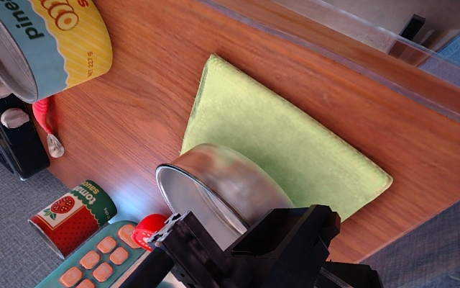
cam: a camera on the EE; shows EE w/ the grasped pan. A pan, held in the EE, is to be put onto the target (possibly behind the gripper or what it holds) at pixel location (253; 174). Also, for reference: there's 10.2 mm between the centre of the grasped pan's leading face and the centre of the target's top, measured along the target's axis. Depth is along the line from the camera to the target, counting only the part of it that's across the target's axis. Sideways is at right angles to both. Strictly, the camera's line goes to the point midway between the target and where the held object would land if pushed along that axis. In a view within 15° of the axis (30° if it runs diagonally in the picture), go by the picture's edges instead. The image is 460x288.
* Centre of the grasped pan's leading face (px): (245, 200)
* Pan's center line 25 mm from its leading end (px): (217, 229)
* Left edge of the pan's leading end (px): (196, 152)
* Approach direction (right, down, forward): [0.54, -0.52, 0.66]
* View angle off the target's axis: 50°
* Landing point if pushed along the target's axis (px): (253, 190)
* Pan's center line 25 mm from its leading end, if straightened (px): (222, 230)

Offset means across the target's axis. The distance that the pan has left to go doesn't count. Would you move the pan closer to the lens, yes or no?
Yes

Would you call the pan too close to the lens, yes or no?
No

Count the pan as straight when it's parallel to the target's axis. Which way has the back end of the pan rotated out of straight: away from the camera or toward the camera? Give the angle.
Away from the camera, 11°

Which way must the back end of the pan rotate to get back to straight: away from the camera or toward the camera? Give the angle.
Toward the camera, 11°

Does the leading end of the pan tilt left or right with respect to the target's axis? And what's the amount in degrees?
Right, 5°

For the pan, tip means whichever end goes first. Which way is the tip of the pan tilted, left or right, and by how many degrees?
Right, 5 degrees

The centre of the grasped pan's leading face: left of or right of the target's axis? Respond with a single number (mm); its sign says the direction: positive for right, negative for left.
5.9

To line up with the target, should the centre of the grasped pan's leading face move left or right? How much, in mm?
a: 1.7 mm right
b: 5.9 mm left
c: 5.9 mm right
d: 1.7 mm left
b
